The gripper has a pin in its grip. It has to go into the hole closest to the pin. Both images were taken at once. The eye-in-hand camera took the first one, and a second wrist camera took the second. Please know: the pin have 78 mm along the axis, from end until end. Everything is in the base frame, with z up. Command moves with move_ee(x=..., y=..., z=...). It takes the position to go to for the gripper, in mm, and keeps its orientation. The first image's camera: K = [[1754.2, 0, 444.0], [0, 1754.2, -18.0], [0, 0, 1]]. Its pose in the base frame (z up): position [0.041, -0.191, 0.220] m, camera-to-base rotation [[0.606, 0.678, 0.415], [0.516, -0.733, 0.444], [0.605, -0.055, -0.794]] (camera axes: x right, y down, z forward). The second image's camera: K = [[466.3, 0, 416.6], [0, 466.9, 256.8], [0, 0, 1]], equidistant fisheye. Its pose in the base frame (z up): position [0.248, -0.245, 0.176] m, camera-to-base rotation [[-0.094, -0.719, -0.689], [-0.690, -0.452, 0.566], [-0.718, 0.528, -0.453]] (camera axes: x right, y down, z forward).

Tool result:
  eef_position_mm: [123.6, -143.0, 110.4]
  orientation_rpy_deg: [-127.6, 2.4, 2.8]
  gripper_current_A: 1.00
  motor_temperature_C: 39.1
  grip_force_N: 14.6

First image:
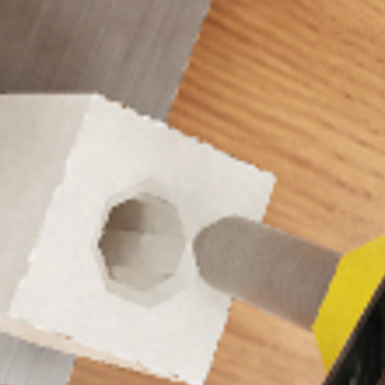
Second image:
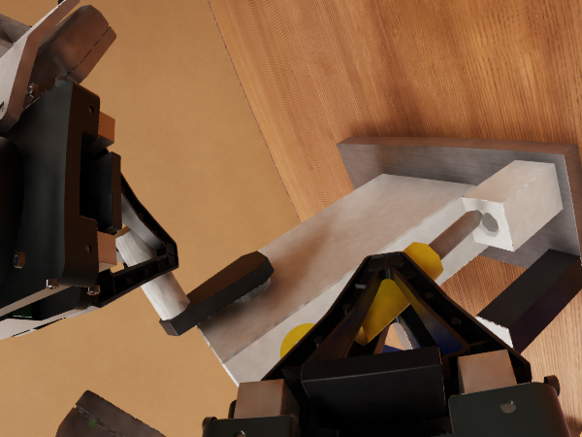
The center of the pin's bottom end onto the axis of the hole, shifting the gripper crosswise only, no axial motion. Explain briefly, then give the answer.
Now at [123.6, -143.0, 110.4]
Move by [-4.9, -3.6, 0.0]
x: 123.6 - 4.9 = 118.7
y: -143.0 - 3.6 = -146.6
z: 110.4 + 0.0 = 110.4
Answer: move_ee(x=118.7, y=-146.6, z=110.4)
